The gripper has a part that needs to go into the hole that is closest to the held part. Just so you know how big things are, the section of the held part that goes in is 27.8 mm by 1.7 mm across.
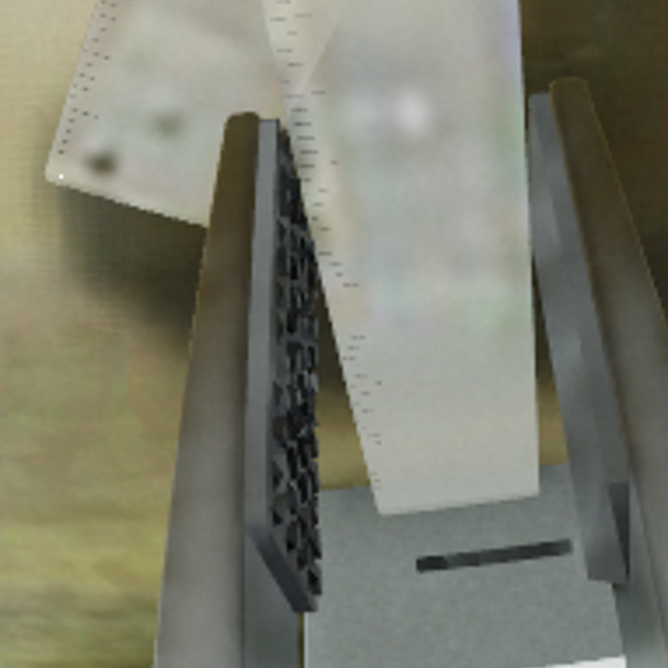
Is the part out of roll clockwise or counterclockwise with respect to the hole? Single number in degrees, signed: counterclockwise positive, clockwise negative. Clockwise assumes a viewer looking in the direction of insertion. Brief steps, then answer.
Across its leading end, its midline runs from (381, 512) to (534, 495)
Matched to the hole, that would run from (381, 512) to (534, 495)
So it's rolled about 0°
Final answer: 0

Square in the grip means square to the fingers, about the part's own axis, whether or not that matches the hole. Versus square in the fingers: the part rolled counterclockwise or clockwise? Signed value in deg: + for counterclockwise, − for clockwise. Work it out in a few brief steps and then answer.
Across its leading end, its midline runs from (381, 512) to (534, 495)
Square in the fingers, that would run from (381, 512) to (534, 495)
So it's rolled about 0°
Final answer: 0

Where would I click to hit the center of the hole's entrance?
(494, 556)

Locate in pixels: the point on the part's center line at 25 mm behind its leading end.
(445, 414)

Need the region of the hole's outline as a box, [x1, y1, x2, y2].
[415, 538, 573, 572]

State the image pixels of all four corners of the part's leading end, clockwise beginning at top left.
(381, 508), (534, 491), (535, 499), (382, 516)

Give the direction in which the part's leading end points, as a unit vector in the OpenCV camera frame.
[0.08, 0.76, 0.65]

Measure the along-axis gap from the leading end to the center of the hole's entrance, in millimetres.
19.1 mm

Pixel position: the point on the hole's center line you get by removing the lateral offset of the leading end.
(487, 500)

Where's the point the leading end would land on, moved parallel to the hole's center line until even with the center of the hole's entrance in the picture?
(467, 560)
